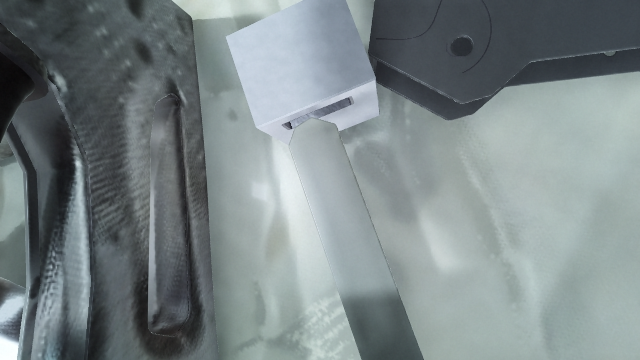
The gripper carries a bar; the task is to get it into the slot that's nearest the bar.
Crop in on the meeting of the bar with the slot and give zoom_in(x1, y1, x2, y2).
zoom_in(120, 20, 370, 270)
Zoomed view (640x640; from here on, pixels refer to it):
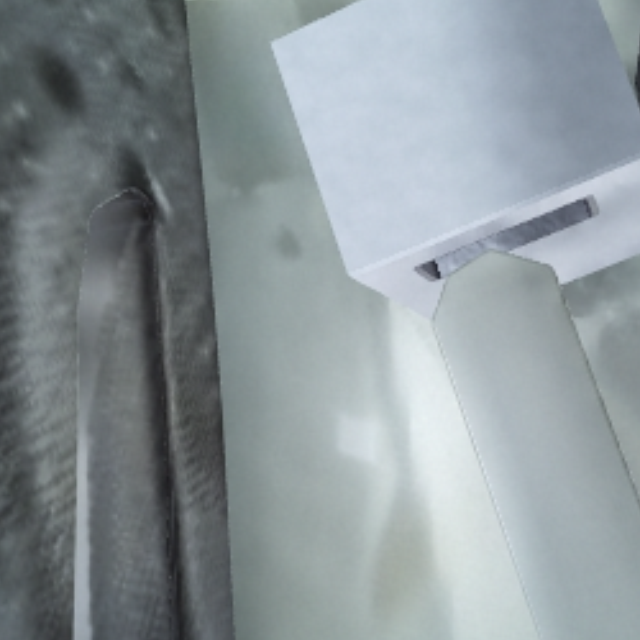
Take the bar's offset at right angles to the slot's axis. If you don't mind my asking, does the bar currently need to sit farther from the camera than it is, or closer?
farther
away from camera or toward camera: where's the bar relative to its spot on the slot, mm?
toward camera, 3.9 mm
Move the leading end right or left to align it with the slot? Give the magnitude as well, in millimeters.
right, 4.1 mm
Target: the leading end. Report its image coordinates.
(475, 257)
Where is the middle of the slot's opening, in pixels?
(507, 240)
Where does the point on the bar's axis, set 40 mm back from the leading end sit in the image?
(596, 600)
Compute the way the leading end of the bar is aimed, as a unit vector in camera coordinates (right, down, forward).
[-0.32, -0.93, 0.15]
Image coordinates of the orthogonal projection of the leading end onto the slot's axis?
(512, 253)
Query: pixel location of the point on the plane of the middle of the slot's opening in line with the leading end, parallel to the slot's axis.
(471, 243)
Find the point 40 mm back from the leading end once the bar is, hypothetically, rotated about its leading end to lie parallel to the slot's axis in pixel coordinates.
(597, 598)
